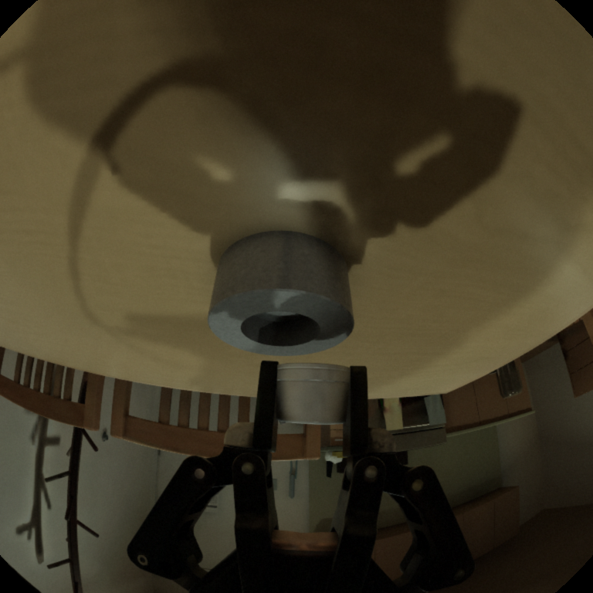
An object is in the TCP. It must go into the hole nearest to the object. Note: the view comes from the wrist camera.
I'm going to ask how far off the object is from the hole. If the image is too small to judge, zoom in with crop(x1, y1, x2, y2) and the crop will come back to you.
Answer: crop(170, 220, 430, 480)
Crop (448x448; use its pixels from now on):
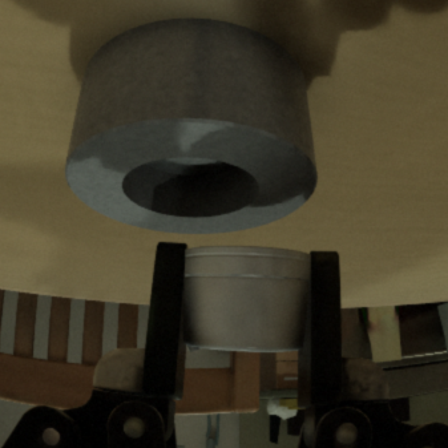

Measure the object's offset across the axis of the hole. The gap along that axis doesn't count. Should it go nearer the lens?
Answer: Yes
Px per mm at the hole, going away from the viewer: 1.6
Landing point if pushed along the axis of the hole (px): [245, 195]
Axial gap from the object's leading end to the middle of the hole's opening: 17 mm
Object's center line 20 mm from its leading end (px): [243, 334]
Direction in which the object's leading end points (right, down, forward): [0.06, -0.92, 0.39]
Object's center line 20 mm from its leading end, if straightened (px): [249, 334]

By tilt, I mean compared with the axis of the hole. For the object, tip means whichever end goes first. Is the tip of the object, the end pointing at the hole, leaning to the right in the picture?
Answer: Yes

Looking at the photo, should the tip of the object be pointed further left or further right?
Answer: It should be pointed further left.
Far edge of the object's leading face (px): [244, 263]

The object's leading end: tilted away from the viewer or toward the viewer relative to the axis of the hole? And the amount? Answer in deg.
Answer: Toward, 10°

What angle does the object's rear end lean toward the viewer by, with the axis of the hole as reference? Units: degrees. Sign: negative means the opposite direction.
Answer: -10
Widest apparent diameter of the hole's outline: 137 px
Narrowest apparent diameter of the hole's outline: 59 px
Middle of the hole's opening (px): [190, 191]
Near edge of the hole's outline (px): [186, 157]
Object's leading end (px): [247, 255]

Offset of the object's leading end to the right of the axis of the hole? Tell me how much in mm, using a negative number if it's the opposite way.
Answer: 15

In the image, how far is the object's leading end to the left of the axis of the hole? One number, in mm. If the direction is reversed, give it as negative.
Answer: -15
